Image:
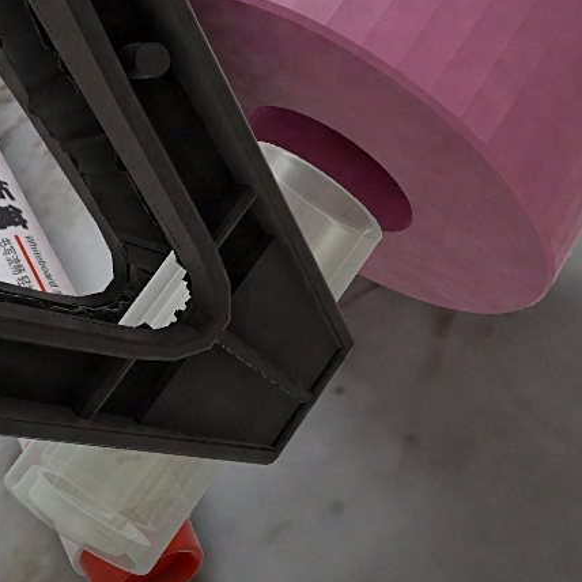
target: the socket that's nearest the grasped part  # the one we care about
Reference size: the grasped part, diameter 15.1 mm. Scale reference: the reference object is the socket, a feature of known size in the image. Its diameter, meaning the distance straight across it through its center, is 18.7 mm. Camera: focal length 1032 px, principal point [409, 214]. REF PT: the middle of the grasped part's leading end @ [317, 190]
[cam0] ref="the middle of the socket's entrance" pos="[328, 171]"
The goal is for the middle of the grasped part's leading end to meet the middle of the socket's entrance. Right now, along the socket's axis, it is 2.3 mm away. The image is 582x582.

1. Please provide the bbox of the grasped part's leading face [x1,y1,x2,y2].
[251, 140, 382, 238]
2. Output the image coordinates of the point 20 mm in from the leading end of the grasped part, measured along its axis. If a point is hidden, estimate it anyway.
[189, 367]
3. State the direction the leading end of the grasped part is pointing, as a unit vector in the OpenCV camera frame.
[0.55, -0.80, 0.25]
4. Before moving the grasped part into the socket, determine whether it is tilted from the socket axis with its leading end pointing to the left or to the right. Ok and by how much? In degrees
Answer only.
1° right
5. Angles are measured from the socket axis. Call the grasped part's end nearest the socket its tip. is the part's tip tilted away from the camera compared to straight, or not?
no
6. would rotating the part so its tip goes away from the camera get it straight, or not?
yes
